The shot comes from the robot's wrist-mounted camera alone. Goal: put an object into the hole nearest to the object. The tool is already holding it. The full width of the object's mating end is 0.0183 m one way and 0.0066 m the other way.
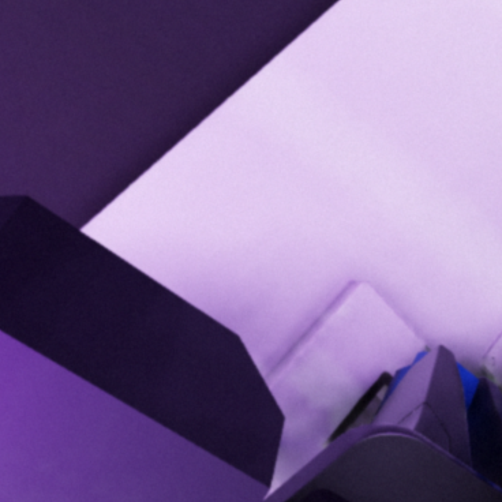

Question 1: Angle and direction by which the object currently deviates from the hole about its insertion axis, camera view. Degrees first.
9° counterclockwise
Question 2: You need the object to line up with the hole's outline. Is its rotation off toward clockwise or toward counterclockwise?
It's off toward counterclockwise.
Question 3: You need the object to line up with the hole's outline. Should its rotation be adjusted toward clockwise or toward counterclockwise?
It should be adjusted toward clockwise.
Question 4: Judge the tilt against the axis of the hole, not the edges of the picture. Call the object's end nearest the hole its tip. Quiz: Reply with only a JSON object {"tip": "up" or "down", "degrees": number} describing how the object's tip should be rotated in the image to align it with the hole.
{"tip": "up", "degrees": 11}
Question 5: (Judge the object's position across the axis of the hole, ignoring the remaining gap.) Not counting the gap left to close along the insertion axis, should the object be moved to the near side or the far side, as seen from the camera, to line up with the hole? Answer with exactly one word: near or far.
near
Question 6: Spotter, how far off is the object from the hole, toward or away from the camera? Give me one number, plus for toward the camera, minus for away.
-2 mm
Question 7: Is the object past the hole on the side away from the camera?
Yes
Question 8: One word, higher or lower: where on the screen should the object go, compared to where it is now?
lower
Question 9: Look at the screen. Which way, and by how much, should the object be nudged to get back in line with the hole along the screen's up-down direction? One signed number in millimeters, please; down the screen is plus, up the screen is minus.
+4 mm
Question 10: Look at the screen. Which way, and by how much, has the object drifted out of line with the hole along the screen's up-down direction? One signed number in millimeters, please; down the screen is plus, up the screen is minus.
-4 mm
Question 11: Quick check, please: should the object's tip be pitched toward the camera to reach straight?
No
